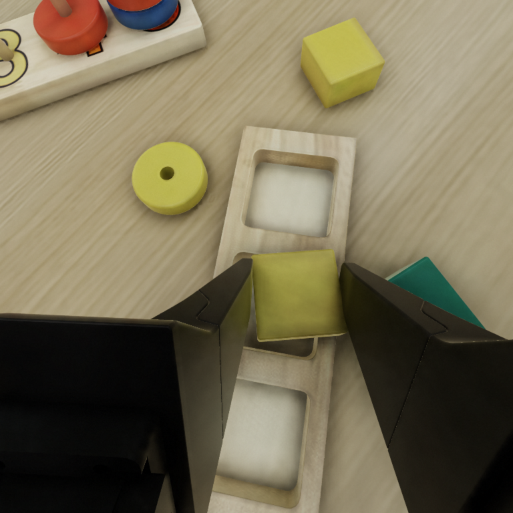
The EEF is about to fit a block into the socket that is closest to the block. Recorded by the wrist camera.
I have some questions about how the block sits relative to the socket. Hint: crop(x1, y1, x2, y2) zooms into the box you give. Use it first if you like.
crop(170, 130, 450, 410)
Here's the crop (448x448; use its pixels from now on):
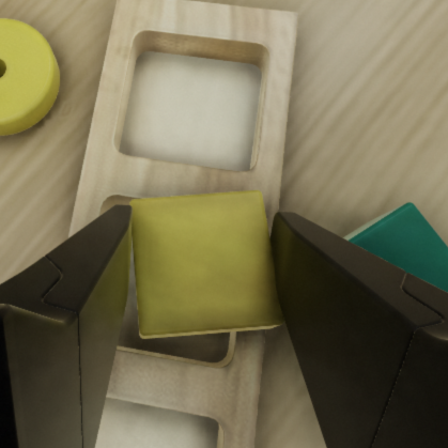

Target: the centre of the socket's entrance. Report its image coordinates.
(164, 277)

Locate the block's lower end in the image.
(198, 268)

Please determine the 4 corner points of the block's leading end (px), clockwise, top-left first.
(130, 212), (252, 203), (273, 328), (139, 339)

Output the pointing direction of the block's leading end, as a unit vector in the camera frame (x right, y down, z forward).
[0.00, 0.34, 0.94]

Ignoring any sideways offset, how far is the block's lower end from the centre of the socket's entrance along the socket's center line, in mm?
Can't tell exactly when looking along the axis: roughly 1 to 14 mm. A side view would settle it.

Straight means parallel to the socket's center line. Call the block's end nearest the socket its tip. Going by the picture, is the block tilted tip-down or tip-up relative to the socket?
tip-down

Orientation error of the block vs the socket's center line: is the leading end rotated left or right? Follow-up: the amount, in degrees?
Left, 3°

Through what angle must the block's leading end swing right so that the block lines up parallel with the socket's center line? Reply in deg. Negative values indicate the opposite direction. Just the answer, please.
3

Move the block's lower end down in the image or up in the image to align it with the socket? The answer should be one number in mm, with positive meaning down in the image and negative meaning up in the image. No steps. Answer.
1.7

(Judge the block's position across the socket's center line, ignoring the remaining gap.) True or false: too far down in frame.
False

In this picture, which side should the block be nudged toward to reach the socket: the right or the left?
It should be nudged toward the left.

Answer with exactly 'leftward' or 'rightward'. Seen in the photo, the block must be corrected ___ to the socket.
leftward

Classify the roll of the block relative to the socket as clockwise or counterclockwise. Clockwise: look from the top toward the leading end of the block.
Counterclockwise

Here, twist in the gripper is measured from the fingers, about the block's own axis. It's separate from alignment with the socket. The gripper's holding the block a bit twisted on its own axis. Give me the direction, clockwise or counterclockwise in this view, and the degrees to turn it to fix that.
Clockwise, 7°

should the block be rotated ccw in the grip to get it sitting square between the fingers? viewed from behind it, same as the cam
no
